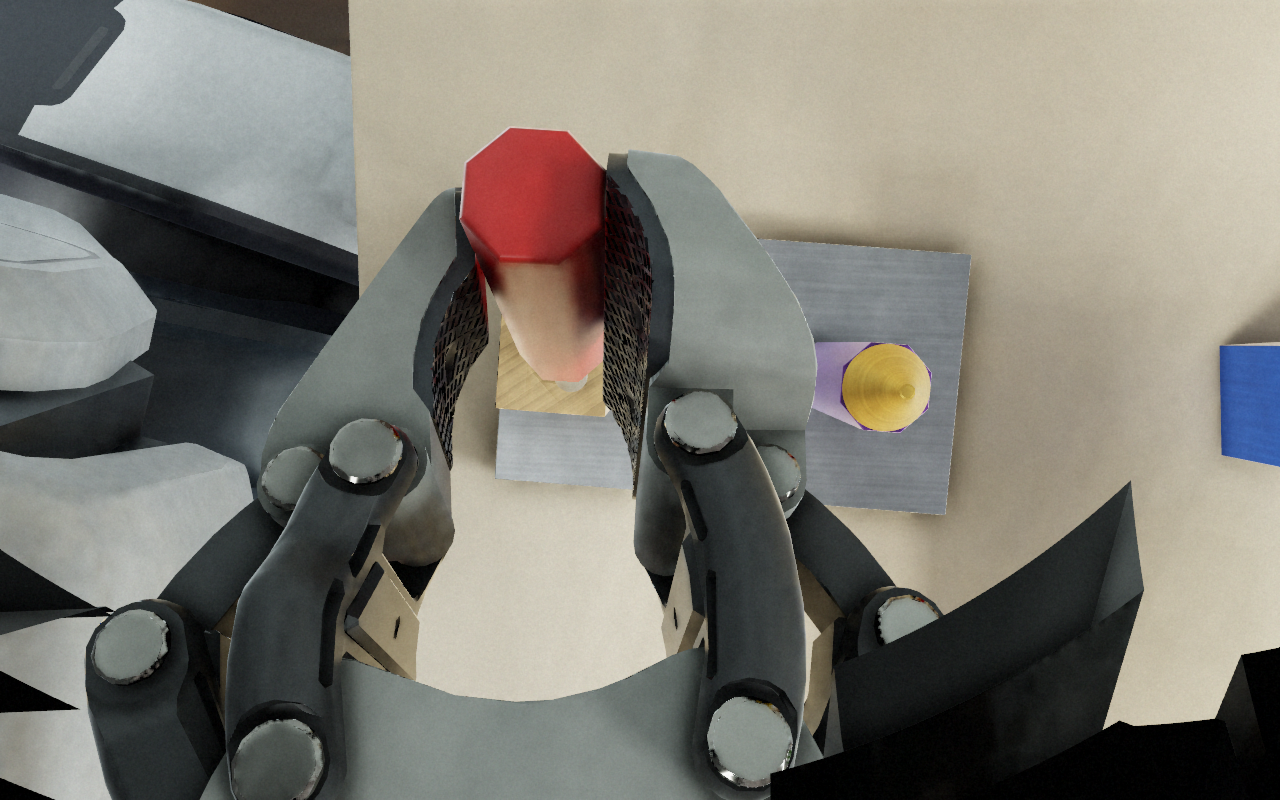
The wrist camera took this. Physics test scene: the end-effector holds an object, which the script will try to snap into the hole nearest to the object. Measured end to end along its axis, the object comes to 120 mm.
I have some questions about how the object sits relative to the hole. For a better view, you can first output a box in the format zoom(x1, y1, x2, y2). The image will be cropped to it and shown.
zoom(500, 300, 660, 460)
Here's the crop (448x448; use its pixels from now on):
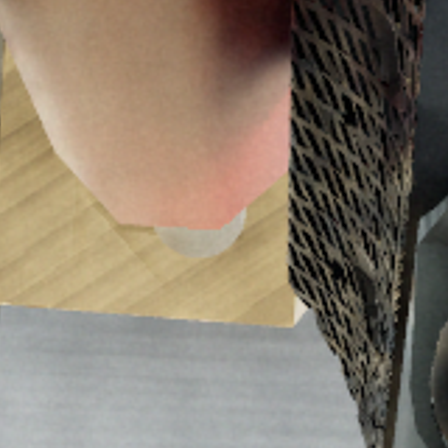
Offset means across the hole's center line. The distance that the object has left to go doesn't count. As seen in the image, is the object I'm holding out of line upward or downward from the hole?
downward
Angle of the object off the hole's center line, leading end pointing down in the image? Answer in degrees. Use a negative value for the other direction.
13
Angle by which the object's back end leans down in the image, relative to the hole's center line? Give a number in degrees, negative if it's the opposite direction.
-13
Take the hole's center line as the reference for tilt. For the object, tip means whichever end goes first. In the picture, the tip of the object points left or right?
left
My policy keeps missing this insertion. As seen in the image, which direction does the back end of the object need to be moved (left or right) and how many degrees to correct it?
Left, 4 degrees
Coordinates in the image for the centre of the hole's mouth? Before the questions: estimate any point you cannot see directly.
[150, 161]
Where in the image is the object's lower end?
[199, 213]
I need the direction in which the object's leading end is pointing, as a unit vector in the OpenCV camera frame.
[-0.04, 0.16, 0.99]
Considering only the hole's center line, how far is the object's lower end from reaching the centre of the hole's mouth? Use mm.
Can't tell exactly from nearly end-on: about 6 to 31 mm. A look from the side would help.
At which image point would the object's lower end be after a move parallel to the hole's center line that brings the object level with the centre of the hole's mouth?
[211, 209]
